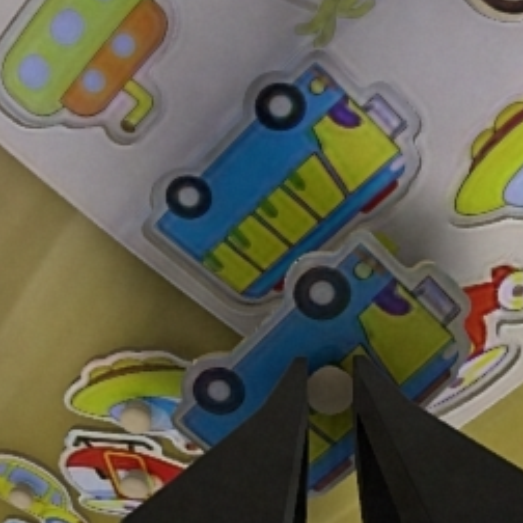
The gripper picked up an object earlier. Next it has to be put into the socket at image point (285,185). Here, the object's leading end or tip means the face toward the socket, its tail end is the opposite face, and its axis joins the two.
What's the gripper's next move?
Swing the object's tail end 16° away from the camera, pivoting on its leading end. Shift the object 8.0 mm left and 38.9 mm toward the camera. Then slide it straight in.
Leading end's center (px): (326, 370)
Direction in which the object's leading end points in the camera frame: [-0.04, -0.21, 0.98]
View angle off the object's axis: 23°
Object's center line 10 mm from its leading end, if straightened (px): (328, 396)
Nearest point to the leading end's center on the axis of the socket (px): (284, 234)
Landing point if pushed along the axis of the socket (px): (319, 304)
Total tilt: 16°
